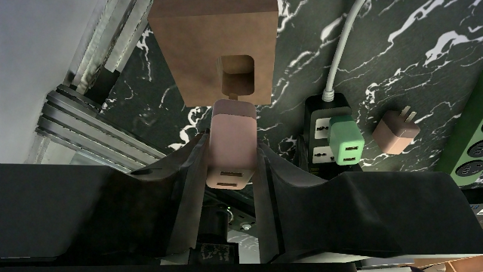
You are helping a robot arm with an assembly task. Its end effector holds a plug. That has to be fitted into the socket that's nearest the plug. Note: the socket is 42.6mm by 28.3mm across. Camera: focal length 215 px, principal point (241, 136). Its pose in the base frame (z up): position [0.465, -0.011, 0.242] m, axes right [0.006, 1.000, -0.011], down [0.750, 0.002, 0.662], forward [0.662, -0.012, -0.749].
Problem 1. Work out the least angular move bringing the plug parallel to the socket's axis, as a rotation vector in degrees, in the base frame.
[0, 1, 0]

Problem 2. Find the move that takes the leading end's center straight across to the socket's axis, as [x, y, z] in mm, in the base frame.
[0.3, 2.8, -0.1]

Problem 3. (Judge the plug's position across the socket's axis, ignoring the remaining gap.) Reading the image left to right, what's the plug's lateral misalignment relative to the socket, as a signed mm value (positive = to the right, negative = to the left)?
-2.8 mm

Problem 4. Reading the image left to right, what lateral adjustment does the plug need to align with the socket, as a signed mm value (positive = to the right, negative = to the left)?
+2.8 mm

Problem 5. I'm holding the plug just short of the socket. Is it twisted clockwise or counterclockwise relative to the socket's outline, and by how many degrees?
Clockwise, 15 degrees.

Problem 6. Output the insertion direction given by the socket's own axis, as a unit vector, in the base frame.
[-0.31, 0.00, -0.95]

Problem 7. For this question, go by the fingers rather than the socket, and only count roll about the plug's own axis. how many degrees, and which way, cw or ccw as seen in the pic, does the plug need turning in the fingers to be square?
9° ccw

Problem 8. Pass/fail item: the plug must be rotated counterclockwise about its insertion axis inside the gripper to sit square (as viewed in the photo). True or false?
True

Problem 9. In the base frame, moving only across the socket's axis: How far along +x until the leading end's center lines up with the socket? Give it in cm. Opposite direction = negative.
+0.03

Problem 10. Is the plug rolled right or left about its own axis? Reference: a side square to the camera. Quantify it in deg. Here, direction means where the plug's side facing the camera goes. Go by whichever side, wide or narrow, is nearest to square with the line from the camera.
8° right

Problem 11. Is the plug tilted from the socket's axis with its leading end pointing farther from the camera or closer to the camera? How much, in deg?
1° farther

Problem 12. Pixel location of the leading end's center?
(232, 99)

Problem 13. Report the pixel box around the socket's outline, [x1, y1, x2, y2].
[214, 54, 254, 96]

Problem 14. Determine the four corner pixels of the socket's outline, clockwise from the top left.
(214, 56), (254, 54), (254, 95), (222, 96)

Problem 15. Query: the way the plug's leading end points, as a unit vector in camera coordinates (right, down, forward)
[0.00, -0.86, 0.52]

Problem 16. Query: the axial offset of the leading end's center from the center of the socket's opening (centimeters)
2.25

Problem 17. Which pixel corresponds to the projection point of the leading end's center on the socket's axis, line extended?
(235, 100)

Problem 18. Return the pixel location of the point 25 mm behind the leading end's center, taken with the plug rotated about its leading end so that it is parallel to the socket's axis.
(230, 128)

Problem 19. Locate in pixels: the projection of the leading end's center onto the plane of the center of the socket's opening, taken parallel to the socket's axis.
(232, 77)
